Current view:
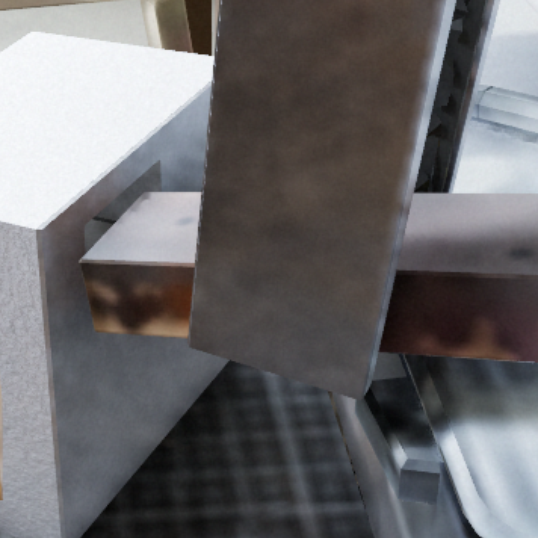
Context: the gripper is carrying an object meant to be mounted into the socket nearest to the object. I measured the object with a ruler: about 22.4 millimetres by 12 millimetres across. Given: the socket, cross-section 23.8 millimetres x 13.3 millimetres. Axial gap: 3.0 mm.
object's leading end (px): [118, 260]
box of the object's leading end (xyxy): [77, 191, 156, 333]
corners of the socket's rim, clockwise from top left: [83, 226], [160, 158], [162, 233], [88, 304]
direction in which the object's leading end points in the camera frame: [-0.83, -0.07, 0.55]
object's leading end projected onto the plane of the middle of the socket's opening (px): [101, 256]

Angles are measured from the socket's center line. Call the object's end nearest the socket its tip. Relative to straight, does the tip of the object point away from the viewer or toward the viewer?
away

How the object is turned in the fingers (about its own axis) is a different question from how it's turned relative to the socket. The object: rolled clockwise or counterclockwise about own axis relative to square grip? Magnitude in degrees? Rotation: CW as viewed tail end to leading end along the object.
0°

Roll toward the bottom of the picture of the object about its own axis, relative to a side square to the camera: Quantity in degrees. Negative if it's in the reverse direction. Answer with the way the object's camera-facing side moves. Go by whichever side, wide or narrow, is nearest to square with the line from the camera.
29

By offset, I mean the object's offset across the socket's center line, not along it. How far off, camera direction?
5.9 mm too close to the camera.

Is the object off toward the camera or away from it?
toward

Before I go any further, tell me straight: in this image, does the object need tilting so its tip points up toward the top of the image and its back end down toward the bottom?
Yes

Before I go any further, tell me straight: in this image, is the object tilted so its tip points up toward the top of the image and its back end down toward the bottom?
No
